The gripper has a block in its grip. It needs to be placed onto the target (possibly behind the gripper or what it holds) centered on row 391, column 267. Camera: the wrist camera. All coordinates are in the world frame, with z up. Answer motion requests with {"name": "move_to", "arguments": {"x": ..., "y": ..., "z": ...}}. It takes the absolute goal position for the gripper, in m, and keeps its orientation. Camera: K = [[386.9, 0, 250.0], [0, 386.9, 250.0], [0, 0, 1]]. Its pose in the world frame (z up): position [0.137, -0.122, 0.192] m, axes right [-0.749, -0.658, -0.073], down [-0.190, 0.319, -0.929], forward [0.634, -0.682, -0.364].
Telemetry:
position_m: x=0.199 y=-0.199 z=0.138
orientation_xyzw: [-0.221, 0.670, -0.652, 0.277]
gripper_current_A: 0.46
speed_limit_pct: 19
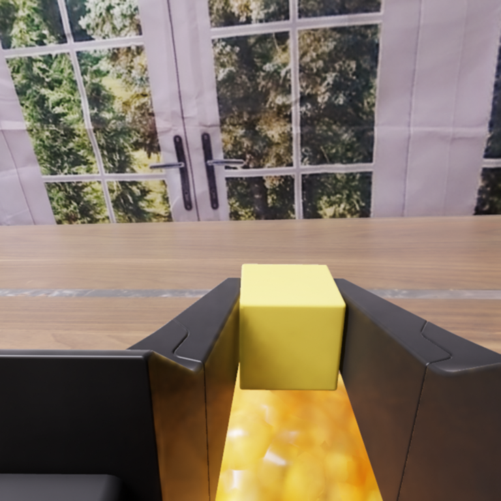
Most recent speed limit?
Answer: 19%
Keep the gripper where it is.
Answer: {"name": "move_to", "arguments": {"x": 0.199, "y": -0.199, "z": 0.138}}
